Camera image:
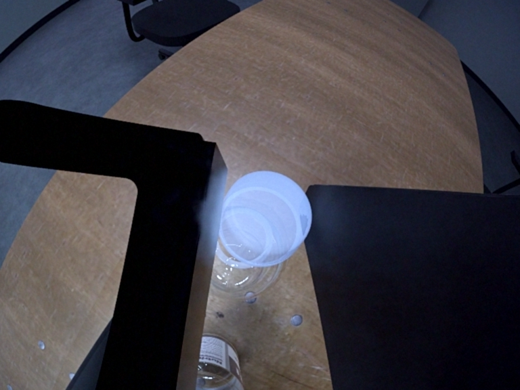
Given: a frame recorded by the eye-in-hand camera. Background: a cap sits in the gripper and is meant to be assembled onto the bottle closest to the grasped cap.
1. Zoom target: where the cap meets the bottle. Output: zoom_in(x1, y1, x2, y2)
zoom_in(180, 180, 320, 320)
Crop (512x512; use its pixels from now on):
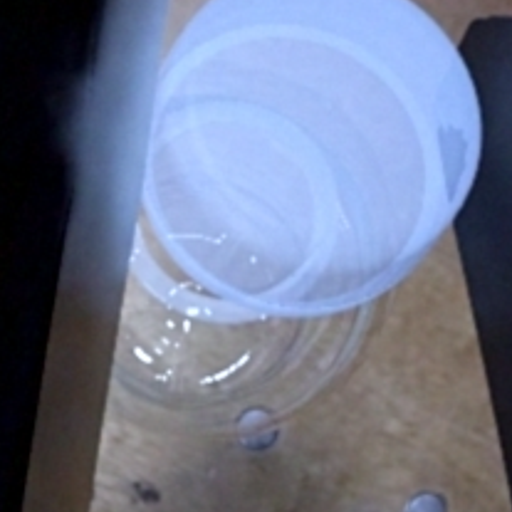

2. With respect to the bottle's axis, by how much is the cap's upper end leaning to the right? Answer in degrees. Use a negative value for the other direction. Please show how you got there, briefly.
Leading end at (293, 162)
10 mm back along its center line: (319, 122)
If it were straight, that would be at (312, 133)
The difference has a component of 7.5 px to the right
At about 12.5 px/mm, that's 7.5 / 12.5 = 0.6 mm
Its upper end leans asin(0.6 / 10) = 3° that way, so its leading end points to the left
So: 3

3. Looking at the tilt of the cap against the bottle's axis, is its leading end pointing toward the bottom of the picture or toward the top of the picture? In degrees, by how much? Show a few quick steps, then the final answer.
Leading end at (293, 162)
10 mm back along its center line: (319, 122)
If it were straight, that would be at (312, 133)
The difference has a component of 10.8 px toward the top of the picture
At about 12.18 px/mm, that's 10.8 / 12.18 = 0.9 mm
Its upper end leans asin(0.9 / 10) = 5° that way, so its leading end points toward the bottom of the picture
So: down, 5°

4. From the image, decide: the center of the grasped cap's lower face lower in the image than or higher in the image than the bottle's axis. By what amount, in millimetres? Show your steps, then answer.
Leading end at (293, 162), bottle at (228, 208)
Gap along the axis ≈ 35.0 mm
Pushed straight on, it lands at (252, 226)
Its miss has a component of 17.7 px toward the bottom of the picture
Scale that way ≈ 7.64 px/mm
Offset = 17.7 / 7.64 = 2.3 mm
So: lower, 2.3 mm
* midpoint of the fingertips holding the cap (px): (299, 35)
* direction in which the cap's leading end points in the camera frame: [-0.21, 0.43, 0.88]
